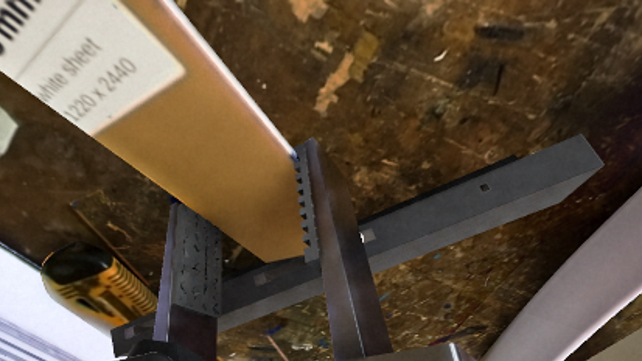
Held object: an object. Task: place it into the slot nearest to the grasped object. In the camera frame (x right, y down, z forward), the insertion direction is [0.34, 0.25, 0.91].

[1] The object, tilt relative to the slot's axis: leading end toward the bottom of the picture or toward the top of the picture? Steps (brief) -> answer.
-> Leading end at (312, 251)
50 mm back along its center line: (243, 188)
If it were straight, that would be at (272, 222)
The difference has a component of 40.8 px toward the top of the picture
At about 2.92 px/mm, that's 40.8 / 2.92 = 14.0 mm
Its tail end leans asin(14.0 / 50) = 16° that way, so its leading end points toward the bottom of the picture
=> down
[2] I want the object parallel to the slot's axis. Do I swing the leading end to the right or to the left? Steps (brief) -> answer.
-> Leading end at (312, 251)
50 mm back along its center line: (243, 188)
If it were straight, that would be at (272, 222)
The difference has a component of 33.6 px to the left
At about 2.86 px/mm, that's 33.6 / 2.86 = 11.7 mm
Its tail end leans asin(11.7 / 50) = 14° that way, so its leading end points to the right
=> left
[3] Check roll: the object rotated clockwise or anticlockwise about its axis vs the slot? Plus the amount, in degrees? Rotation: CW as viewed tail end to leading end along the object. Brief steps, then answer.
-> Across its leading end, its midline runs from (267, 260) to (364, 239)
Matched to the slot, that would run from (267, 272) to (361, 227)
So it's rolled about 15° clockwise
=> 15° clockwise
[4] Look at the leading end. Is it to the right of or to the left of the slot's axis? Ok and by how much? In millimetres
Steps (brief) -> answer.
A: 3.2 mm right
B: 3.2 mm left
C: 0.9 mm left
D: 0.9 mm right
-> Leading end at (312, 251), slot at (311, 258)
Gap along the axis ≈ 11.7 mm
Pushed straight in, it lands at (318, 255)
Its miss has a component of 6.7 px to the right
Scale that way ≈ 2.12 px/mm
Offset = 6.7 / 2.12 = 3.2 mm
=> A
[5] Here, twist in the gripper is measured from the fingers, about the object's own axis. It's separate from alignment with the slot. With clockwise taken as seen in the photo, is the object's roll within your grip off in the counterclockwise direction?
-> No
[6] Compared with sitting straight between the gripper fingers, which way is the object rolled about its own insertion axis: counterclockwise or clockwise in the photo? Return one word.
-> clockwise
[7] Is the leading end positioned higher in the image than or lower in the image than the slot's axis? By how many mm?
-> 1.1 mm higher
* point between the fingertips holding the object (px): (254, 192)
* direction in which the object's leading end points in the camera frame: [0.54, 0.48, 0.69]
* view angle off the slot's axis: 17°
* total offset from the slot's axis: 3.4 mm
